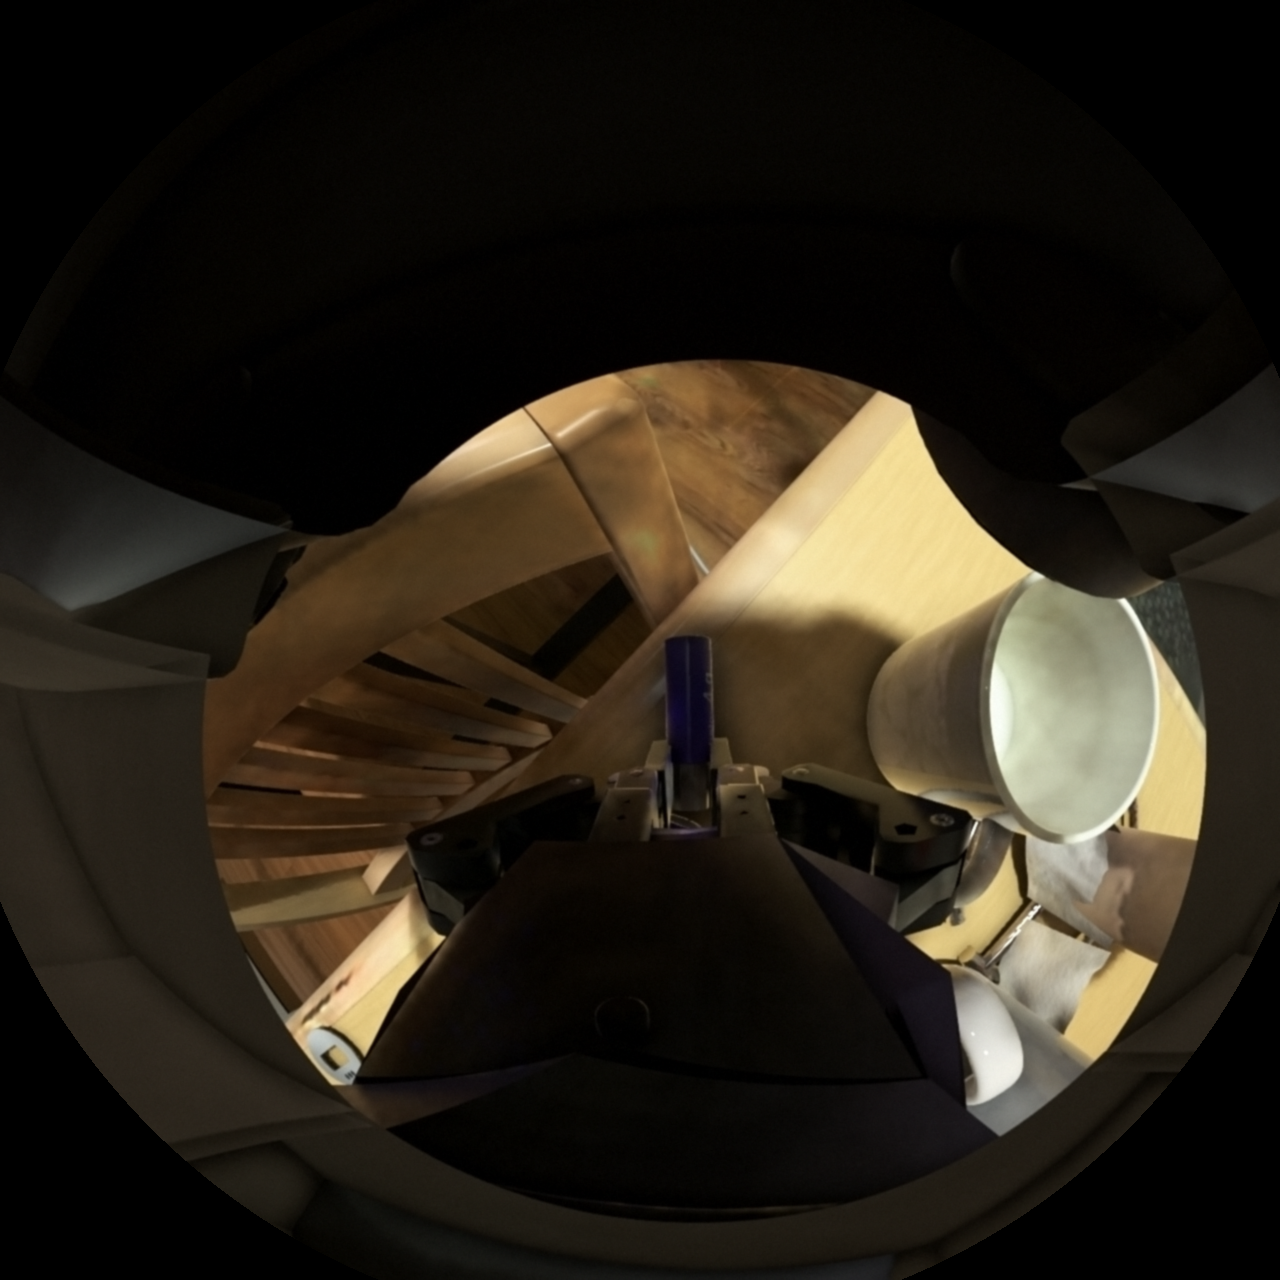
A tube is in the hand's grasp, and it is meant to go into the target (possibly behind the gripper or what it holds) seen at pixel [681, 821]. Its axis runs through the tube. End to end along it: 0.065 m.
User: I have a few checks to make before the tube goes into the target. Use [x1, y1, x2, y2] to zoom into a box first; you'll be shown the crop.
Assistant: [610, 670, 810, 870]
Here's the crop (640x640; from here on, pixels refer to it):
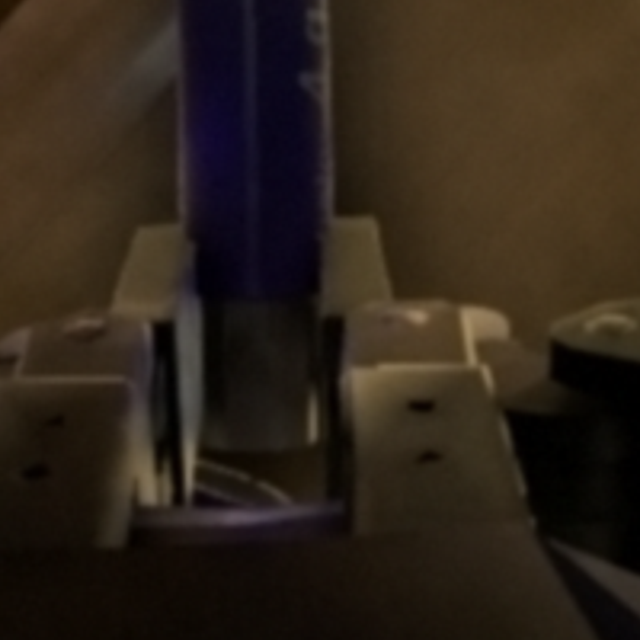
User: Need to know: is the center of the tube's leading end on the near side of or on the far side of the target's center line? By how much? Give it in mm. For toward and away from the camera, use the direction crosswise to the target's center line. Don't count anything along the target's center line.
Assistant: 5.6 mm to the near side
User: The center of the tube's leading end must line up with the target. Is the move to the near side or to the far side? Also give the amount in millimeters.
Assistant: 5.6 mm to the far side
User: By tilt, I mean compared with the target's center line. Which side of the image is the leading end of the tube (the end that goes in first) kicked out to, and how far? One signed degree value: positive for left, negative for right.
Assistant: -21°
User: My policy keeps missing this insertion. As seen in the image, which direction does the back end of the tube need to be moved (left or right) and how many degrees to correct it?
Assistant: Right, 21 degrees
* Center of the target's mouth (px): (227, 484)
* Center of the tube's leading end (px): (260, 442)
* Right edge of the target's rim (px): (285, 504)
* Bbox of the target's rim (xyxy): [169, 460, 284, 507]
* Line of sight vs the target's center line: 79°
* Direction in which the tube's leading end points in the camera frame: [0.01, 0.98, -0.19]
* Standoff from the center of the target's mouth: 7.3 mm
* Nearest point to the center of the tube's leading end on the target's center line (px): (248, 430)
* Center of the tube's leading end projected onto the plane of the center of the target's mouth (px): (238, 497)
